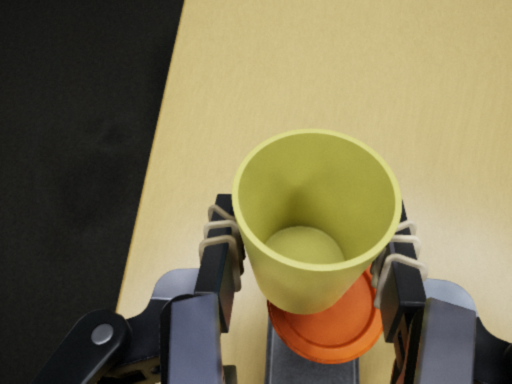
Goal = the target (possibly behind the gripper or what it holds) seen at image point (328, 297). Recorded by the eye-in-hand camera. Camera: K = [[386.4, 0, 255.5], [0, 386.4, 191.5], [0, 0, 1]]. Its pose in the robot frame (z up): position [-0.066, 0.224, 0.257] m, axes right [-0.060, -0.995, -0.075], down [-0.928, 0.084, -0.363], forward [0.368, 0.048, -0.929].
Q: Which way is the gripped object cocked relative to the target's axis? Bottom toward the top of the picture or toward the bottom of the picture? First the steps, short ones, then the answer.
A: Bottom at (301, 267)
50 mm back along its center line: (314, 198)
If it were straight, that would be at (307, 233)
The difference has a component of 35.9 px toward the top of the picture
At about 3.54 px/mm, that's 35.9 / 3.54 = 10.1 mm
Its upper end leans asin(10.1 / 50) = 12° that way, so its bottom points toward the bottom of the picture
Answer: Down
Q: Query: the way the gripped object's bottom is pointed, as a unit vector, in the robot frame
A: [-0.20, 0.06, -0.98]
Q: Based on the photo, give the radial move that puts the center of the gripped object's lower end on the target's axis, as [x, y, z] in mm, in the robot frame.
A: [-9.7, -11.0, 0.0]
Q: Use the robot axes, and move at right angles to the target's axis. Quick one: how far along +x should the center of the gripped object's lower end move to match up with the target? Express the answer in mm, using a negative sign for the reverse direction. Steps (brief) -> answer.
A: Move right ≈ 11.6 mm, along [-0.06, -1.00, 0.00]
Move toward the bottom of the picture ≈ 9.1 mm, along [-1.00, 0.06, 0.00]
x: 11.6 × -0.06 + 9.1 × -1.0 = -9.8 mm
Answer: -9.8
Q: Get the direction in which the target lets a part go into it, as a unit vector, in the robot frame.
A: [0.00, 0.00, -1.00]
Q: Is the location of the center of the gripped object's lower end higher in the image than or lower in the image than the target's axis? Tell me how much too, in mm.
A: 9.1 mm higher
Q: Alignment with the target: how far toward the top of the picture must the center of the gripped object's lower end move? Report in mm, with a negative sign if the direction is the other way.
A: -9.1
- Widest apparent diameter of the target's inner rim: 98 px
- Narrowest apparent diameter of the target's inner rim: 92 px
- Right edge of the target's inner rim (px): (375, 297)
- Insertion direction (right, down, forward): [0.08, 0.36, 0.93]
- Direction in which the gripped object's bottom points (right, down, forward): [0.03, 0.55, 0.84]
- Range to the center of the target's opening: 17.2 cm
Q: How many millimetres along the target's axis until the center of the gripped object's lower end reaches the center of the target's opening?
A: Hard to tell from nearly end-on: probably 17 to 36 mm. A look from the side would help.
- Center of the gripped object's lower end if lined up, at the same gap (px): (333, 291)
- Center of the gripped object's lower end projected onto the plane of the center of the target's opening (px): (299, 276)
